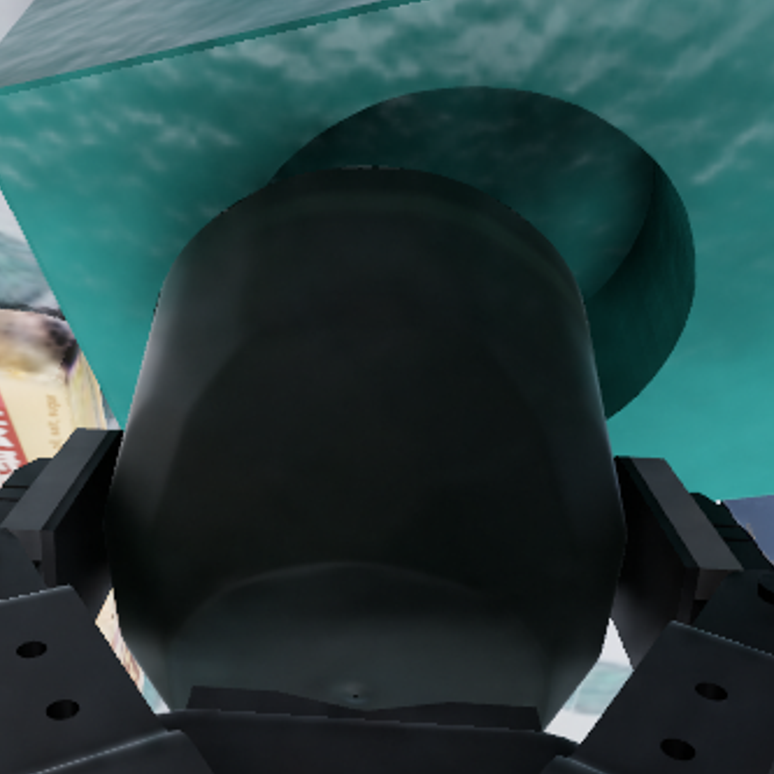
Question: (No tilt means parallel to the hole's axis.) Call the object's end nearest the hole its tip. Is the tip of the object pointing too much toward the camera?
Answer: No

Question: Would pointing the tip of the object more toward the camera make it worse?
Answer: No

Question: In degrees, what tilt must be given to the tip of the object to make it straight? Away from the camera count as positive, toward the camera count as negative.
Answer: -3°

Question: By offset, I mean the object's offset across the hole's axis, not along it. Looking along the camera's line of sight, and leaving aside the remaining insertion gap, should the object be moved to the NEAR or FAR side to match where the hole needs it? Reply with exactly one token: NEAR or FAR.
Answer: NEAR

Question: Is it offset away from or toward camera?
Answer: Away

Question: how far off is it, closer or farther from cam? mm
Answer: farther, 5.8 mm

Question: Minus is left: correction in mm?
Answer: 16.2 mm
